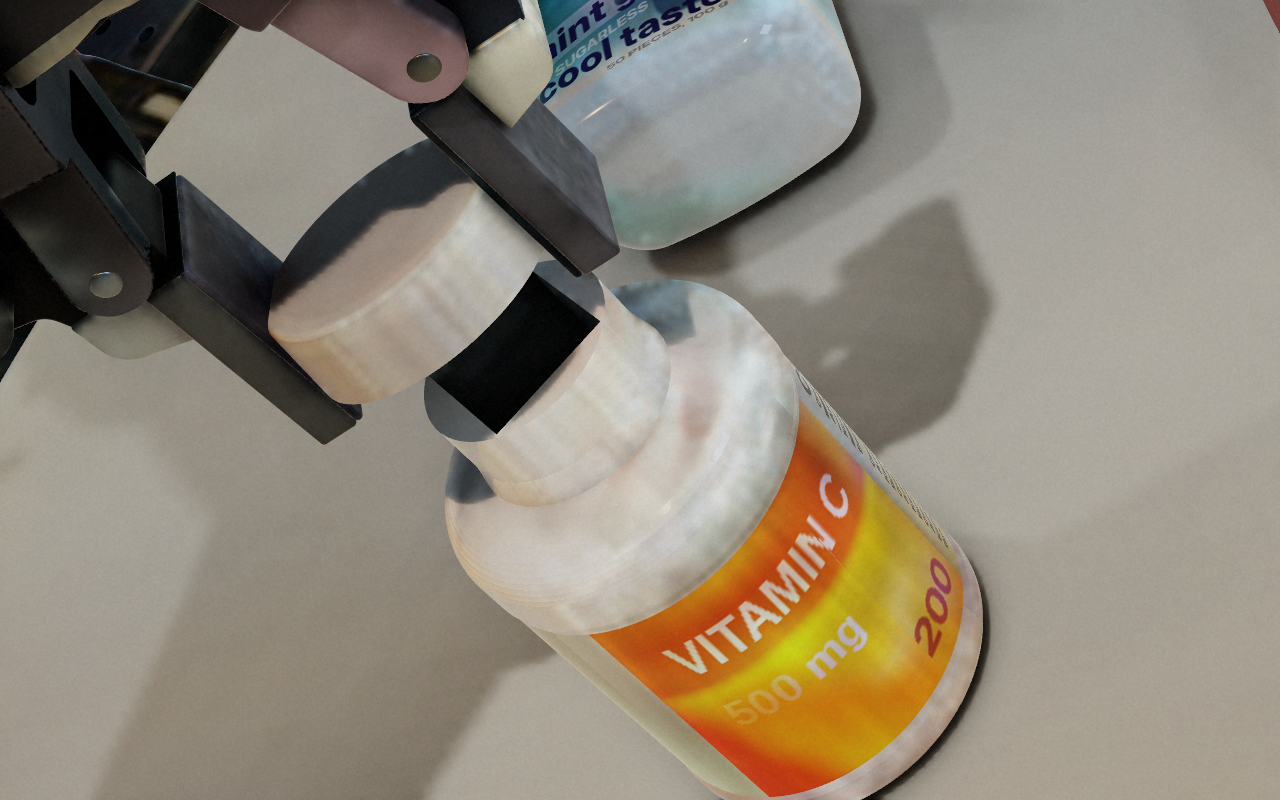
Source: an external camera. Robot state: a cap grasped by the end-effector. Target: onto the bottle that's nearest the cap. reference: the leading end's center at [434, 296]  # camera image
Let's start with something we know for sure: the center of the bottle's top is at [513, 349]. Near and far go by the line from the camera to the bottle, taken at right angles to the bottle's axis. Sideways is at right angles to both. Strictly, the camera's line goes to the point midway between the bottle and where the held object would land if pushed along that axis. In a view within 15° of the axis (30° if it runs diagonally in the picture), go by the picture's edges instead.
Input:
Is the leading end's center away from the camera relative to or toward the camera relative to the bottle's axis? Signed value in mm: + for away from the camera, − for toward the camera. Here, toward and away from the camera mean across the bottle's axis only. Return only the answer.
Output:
0.4
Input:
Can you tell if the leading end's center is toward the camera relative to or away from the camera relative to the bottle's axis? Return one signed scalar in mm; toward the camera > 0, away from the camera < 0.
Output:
-0.4
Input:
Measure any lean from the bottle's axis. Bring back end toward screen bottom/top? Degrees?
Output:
Toward screen bottom, 3°
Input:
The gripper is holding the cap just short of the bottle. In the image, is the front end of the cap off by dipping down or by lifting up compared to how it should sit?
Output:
down
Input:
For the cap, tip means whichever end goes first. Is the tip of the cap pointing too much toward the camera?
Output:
Yes
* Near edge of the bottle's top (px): [562, 397]
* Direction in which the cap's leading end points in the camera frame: [0.58, 0.67, 0.46]
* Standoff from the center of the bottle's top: 15.3 mm
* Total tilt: 12°
